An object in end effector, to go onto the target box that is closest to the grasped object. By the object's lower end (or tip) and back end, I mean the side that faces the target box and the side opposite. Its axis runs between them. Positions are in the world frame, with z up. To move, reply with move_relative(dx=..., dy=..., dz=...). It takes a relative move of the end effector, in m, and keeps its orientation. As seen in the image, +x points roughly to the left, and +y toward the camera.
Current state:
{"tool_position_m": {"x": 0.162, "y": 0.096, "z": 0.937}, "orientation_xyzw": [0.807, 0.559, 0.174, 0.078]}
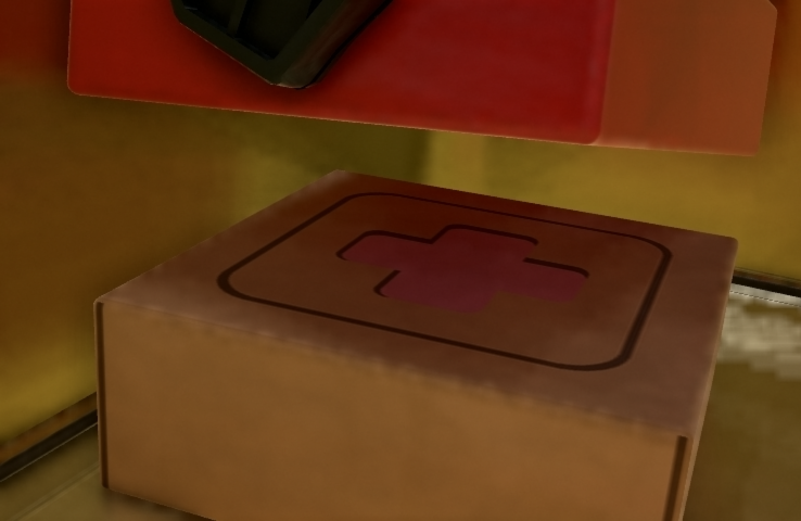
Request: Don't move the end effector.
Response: move_relative(dx=0.000, dy=0.000, dz=0.000)

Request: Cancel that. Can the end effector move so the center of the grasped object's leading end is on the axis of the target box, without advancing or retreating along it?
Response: move_relative(dx=0.000, dy=0.013, dz=0.000)
